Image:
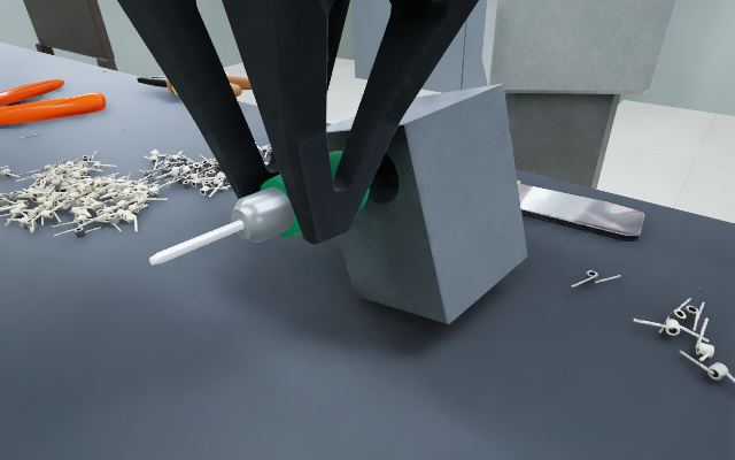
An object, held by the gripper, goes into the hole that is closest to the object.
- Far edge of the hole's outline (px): (358, 183)
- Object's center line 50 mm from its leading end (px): (201, 240)
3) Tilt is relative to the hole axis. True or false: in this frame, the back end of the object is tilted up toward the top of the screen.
True
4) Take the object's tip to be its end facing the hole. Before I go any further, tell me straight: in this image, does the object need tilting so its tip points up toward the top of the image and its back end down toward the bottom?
Yes
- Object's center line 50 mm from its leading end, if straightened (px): (195, 251)
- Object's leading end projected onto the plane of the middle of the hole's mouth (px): (369, 170)
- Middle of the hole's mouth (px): (375, 175)
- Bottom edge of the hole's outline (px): (388, 203)
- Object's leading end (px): (347, 180)
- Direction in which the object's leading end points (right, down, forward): [0.64, -0.35, 0.68]
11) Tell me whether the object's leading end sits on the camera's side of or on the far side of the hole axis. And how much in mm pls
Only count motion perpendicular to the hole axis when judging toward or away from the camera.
Far side, 1.7 mm
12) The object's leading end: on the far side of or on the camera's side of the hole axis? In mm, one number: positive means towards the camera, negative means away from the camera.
-1.7
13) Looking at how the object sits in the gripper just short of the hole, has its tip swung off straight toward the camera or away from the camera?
Its tip has swung 7.0° away from the camera.
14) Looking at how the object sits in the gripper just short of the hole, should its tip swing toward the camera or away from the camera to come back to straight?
Its tip should swing 7.0° toward the camera.
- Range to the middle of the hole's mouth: 14.7 cm
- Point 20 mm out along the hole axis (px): (326, 198)
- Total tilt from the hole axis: 7.2°
